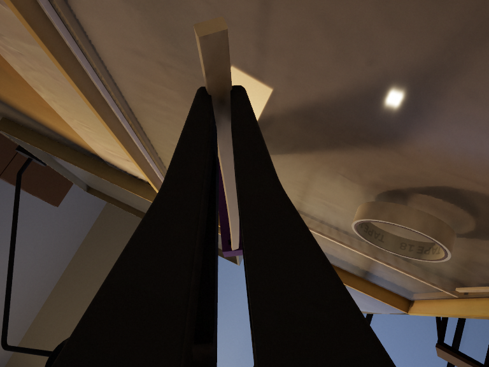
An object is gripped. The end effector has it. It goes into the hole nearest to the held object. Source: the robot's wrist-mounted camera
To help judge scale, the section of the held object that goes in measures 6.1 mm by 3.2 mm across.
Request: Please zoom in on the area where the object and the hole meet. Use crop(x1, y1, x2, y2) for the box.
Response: crop(200, 190, 300, 290)
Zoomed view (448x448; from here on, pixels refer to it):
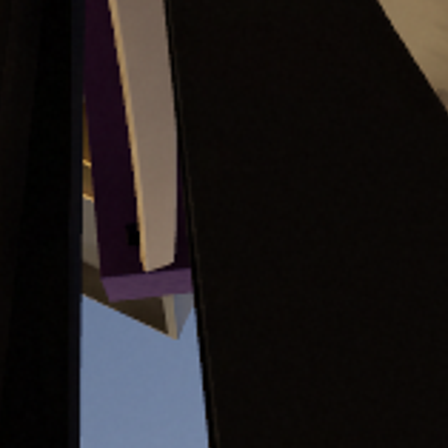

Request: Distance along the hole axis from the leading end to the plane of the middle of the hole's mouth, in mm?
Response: Hard to tell when looking along the axis: probably 0 to 30 mm. A look from the side would settle it.
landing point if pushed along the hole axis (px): (157, 261)
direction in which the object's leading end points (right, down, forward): [-0.01, 0.34, 0.94]
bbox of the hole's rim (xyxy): [124, 220, 163, 246]
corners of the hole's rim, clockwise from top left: (124, 224), (161, 220), (163, 242), (126, 246)

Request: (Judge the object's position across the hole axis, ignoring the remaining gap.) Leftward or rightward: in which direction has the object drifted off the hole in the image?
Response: Rightward

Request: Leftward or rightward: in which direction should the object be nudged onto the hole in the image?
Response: Leftward
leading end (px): (157, 259)
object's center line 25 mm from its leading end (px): (155, 235)
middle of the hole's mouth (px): (144, 233)

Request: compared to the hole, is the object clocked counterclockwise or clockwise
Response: counterclockwise

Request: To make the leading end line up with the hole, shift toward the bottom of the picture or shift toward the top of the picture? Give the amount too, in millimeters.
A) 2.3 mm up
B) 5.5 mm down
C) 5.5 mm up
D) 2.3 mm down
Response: C
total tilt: 1 degree
